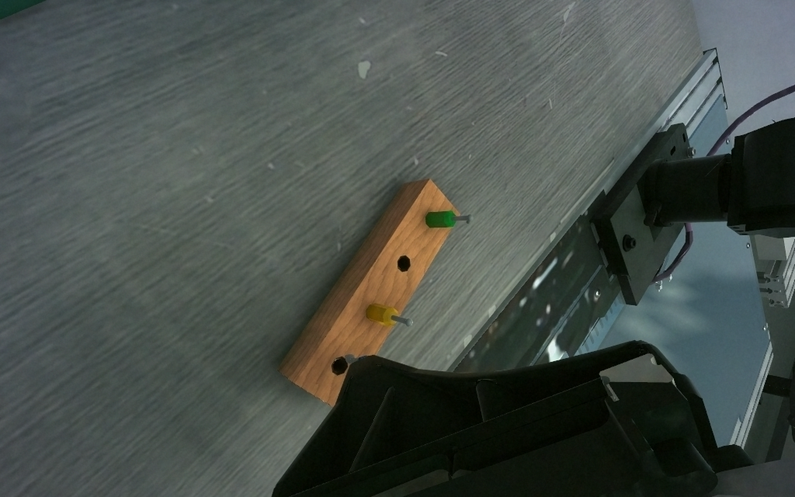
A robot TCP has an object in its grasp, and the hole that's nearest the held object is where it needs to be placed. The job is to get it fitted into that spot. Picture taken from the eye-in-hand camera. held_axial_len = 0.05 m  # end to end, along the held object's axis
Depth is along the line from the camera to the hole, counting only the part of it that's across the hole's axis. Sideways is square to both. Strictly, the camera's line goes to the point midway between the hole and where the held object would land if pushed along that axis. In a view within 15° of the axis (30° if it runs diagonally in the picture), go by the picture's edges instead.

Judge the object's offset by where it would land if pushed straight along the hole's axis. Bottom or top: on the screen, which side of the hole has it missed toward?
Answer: top

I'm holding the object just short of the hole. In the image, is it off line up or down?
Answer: up
